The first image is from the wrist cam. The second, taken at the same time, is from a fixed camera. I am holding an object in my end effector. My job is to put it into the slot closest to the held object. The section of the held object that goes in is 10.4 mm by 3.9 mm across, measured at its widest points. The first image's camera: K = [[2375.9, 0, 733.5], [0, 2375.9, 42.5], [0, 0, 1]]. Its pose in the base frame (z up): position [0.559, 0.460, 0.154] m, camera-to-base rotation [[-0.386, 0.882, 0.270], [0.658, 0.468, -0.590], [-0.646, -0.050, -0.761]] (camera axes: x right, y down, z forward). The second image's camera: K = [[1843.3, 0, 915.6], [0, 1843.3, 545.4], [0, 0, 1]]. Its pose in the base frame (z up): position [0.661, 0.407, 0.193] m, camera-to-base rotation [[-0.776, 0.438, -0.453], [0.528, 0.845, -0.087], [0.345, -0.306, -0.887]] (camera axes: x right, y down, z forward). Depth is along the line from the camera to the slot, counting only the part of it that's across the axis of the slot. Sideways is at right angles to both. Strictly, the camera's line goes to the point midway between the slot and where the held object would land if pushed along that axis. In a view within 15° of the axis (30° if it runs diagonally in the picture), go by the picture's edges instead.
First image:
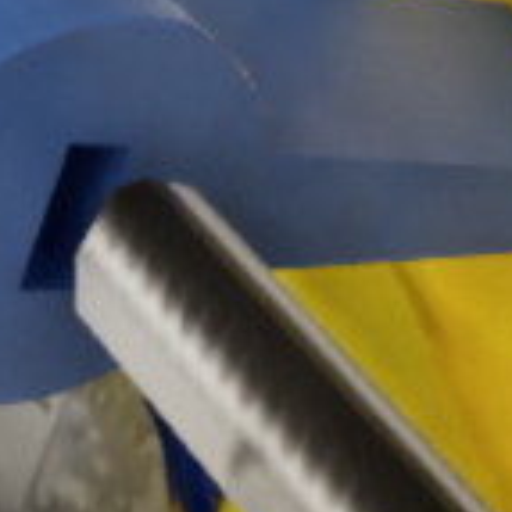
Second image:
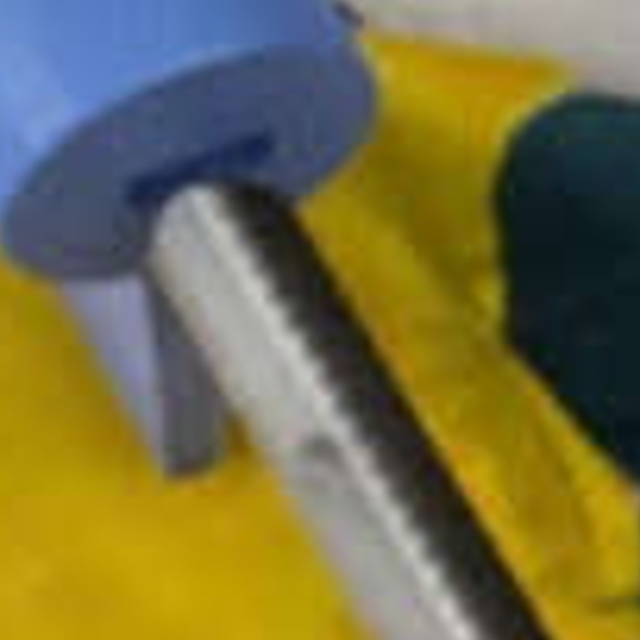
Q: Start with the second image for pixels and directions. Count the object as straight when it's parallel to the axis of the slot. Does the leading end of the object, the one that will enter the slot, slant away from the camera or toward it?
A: away
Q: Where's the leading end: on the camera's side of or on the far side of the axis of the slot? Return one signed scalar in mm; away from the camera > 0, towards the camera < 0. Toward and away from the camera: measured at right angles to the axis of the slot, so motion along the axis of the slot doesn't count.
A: 2.8
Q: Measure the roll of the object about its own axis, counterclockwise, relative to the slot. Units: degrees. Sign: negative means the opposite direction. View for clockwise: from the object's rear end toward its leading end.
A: -8
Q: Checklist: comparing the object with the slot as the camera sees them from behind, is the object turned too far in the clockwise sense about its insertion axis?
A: Yes
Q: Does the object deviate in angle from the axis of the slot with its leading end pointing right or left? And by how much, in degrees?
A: 0°
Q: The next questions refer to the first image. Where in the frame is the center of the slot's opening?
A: (74, 218)
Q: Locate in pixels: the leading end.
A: (117, 228)
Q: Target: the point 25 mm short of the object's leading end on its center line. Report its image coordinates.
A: (306, 445)
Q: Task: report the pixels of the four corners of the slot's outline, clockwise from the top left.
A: (69, 144), (130, 145), (78, 289), (17, 291)
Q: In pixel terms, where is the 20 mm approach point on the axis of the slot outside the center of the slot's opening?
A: (235, 385)
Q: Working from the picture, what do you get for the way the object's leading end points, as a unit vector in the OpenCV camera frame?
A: [-0.62, -0.48, 0.62]
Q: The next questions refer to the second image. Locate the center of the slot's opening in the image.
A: (199, 170)
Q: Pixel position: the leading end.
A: (201, 200)
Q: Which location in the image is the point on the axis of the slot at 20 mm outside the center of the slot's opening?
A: (334, 396)
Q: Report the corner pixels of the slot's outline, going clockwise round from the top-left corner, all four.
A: (125, 181), (271, 129), (269, 160), (128, 212)
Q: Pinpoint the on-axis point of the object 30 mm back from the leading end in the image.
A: (398, 531)
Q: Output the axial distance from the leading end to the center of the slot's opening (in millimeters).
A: 0.8 mm
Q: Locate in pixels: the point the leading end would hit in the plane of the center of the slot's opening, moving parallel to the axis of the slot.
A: (196, 191)
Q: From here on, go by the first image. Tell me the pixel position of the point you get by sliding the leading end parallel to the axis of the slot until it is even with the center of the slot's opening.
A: (110, 221)
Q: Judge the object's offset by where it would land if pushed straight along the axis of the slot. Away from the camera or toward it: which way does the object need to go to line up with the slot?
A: toward
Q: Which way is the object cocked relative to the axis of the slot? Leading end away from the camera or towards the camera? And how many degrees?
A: away, 2°
